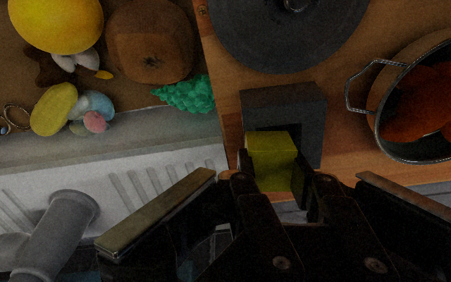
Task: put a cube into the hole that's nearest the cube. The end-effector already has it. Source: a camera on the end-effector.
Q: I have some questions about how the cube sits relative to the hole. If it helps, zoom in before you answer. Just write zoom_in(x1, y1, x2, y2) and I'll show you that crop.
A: zoom_in(200, 80, 340, 220)
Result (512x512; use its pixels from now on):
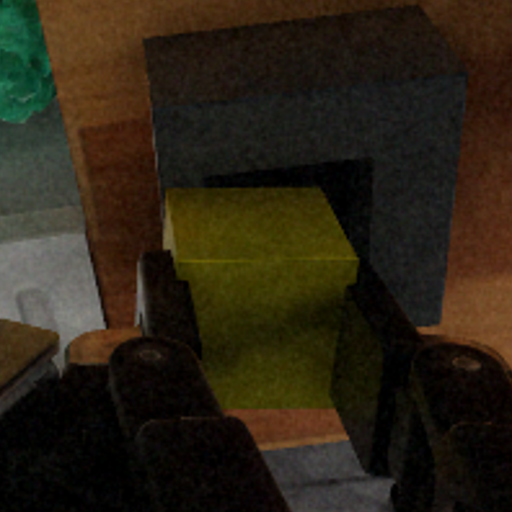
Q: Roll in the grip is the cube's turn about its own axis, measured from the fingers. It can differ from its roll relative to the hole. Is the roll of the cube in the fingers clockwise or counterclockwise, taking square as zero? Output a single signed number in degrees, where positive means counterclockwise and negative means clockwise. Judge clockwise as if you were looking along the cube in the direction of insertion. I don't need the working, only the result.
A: 2
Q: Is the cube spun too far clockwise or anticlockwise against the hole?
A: clockwise
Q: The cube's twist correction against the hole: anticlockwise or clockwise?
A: The twist correction is anticlockwise.
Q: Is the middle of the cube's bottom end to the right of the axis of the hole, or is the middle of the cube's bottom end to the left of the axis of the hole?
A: Left
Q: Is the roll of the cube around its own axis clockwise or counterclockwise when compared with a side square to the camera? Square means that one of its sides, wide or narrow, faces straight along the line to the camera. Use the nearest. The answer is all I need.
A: Clockwise
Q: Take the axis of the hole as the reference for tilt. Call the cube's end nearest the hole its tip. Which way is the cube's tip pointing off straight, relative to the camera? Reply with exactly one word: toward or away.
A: away
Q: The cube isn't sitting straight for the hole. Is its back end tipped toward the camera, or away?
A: Toward
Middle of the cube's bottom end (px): [238, 256]
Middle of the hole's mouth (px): [288, 236]
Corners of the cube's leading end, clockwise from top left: [165, 187], [320, 186], [305, 320], [161, 321]
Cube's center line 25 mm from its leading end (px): [258, 327]
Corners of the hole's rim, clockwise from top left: [202, 176], [374, 157], [367, 290], [212, 307]
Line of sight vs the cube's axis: 30°
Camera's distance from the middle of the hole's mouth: 18.8 cm
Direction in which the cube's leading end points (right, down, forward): [0.00, -0.45, 0.89]
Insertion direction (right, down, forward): [-0.01, -0.58, 0.81]
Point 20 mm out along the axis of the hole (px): [308, 303]
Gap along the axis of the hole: 3.0 mm
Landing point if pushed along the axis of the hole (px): [236, 247]
